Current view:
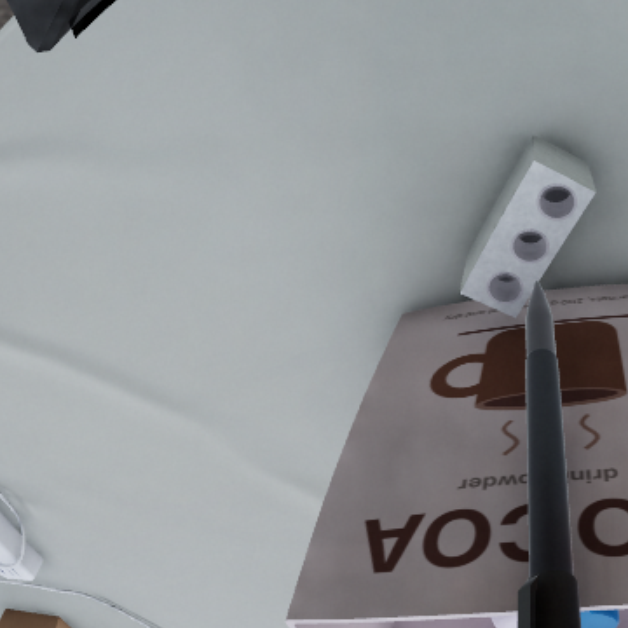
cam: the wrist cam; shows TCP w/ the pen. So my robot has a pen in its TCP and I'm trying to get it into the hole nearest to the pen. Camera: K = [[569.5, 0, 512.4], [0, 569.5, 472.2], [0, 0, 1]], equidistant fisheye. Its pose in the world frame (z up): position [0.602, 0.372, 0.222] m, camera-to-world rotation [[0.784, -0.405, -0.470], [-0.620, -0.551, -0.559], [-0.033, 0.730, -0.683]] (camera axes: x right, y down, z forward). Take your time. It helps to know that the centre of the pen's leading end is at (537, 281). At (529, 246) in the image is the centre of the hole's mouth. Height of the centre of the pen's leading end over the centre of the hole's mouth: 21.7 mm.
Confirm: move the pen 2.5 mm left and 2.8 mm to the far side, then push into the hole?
Not yet. That move goes the wrong way. Swing the pen's back end 3.6° to the near side, pivoting on its leading end. Shift the pen 2.5 mm left and 2.8 mm to the near side. Then slide it straight in.

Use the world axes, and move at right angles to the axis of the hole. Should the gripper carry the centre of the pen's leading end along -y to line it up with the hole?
no

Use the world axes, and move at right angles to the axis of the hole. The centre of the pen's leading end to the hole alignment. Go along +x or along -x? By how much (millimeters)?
0.3 mm -x

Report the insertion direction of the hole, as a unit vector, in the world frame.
[0.00, 0.00, -1.00]

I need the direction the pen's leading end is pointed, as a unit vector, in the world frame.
[0.02, 0.07, -1.00]

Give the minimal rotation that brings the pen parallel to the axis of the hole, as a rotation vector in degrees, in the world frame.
[-4, 1, 0]

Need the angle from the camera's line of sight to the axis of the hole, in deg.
24.1

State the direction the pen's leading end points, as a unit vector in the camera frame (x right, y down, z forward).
[0.01, -0.77, 0.64]

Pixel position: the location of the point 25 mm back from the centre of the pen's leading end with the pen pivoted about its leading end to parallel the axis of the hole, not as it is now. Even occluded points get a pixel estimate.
(537, 320)

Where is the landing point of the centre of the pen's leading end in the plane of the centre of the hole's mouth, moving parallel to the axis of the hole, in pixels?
(536, 253)

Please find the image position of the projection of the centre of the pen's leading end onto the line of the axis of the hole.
(529, 273)
